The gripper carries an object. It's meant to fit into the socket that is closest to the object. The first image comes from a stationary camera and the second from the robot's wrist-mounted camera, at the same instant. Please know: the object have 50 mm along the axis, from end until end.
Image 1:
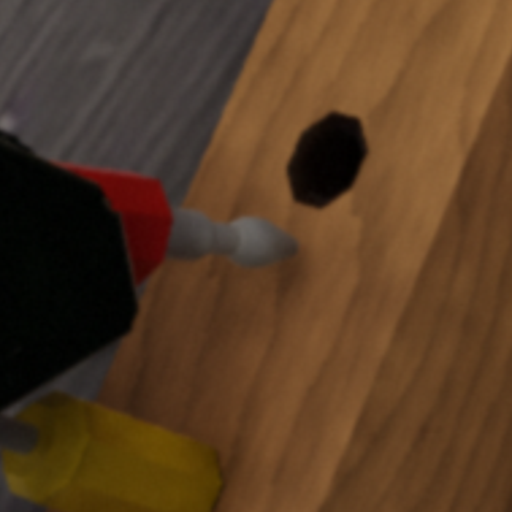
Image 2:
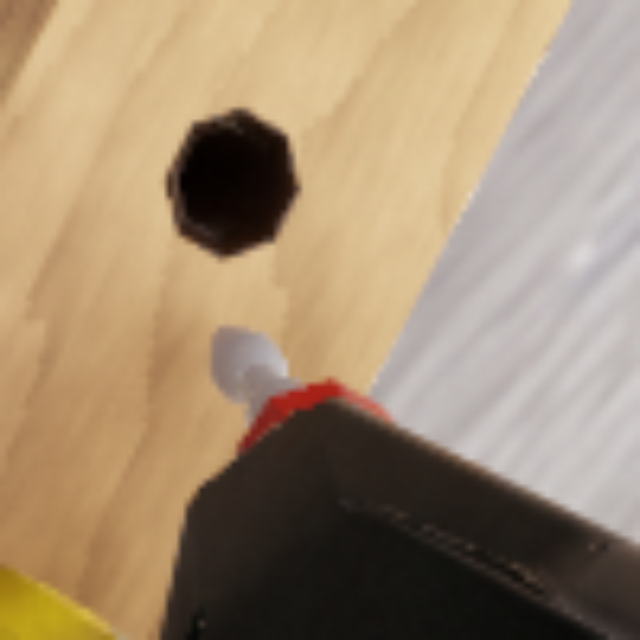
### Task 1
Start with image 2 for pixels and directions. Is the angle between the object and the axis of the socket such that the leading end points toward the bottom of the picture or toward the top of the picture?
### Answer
Up
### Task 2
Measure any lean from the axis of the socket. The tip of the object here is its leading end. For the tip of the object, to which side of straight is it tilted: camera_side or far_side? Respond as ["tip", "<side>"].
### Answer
["tip", "far_side"]
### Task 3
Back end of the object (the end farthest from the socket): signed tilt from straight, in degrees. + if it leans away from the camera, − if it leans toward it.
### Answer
-4°
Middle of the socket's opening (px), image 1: [326, 159]
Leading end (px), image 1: [294, 247]
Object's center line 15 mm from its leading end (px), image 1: [157, 231]
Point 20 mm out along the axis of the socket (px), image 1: [170, 76]
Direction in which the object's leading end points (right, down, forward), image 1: [0.60, 0.14, 0.79]
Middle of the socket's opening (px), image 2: [232, 184]
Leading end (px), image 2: [223, 337]
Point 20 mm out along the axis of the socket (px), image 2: [390, 237]
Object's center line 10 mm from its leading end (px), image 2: [273, 403]
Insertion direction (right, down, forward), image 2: [-0.51, -0.24, 0.83]
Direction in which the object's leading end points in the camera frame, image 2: [-0.36, -0.44, 0.82]
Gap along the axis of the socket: 2.3 mm
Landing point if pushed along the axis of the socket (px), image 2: [207, 329]
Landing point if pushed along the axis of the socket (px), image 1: [311, 255]
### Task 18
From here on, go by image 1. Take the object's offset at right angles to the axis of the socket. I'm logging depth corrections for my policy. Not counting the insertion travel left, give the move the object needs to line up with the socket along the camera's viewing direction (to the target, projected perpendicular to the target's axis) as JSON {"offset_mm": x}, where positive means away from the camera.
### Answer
{"offset_mm": 4.2}
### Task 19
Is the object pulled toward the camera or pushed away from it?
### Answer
pulled
